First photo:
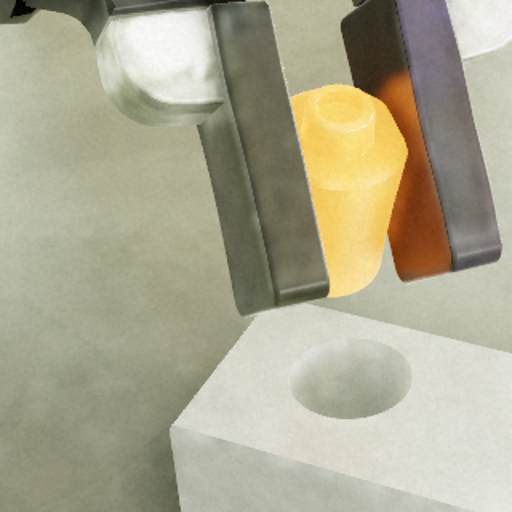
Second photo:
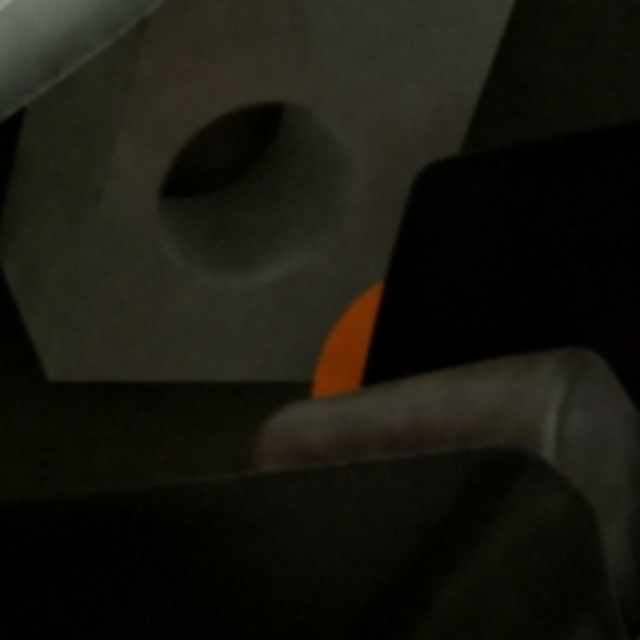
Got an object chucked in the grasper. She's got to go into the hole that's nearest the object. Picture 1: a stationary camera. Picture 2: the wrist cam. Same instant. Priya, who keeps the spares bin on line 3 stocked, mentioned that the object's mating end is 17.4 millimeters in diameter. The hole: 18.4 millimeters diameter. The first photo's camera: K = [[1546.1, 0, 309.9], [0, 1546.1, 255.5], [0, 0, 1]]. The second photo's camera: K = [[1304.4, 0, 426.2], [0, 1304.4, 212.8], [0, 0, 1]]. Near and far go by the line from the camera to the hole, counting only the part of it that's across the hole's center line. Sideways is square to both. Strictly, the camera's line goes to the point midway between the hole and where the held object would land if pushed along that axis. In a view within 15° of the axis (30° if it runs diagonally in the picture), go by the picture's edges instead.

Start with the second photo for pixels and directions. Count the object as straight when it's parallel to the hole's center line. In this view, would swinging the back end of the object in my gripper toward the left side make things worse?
No

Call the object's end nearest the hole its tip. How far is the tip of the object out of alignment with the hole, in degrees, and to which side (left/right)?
15 degrees, left

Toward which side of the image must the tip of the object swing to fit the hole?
Right

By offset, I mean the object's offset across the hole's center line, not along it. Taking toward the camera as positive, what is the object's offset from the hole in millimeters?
-3.0 mm

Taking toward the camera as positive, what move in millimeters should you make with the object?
3.0 mm

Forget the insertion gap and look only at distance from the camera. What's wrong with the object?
Too far from the camera.
